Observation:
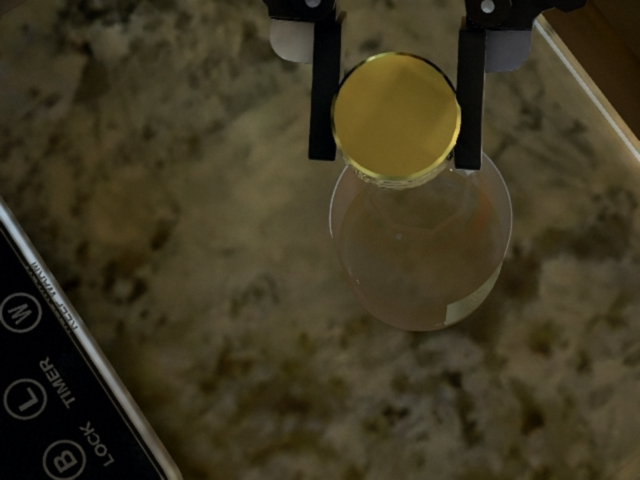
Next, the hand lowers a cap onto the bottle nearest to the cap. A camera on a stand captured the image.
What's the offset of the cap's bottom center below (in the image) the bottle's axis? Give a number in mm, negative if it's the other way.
-15

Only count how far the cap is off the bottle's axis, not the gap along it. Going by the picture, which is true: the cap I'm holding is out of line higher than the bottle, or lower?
higher

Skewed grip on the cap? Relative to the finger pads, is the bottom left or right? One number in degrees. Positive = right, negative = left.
-0.4

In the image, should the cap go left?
No

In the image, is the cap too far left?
Yes
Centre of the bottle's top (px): (420, 183)
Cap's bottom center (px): (397, 126)
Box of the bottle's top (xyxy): [361, 124, 480, 242]
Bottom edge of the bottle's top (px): (421, 242)
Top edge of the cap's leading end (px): (397, 64)
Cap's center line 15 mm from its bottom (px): (395, 117)
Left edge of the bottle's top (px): (360, 183)
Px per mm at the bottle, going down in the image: 3.7
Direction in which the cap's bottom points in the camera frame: [0.06, 0.11, 0.99]
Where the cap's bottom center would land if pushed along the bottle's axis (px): (397, 128)
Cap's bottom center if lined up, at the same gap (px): (420, 181)
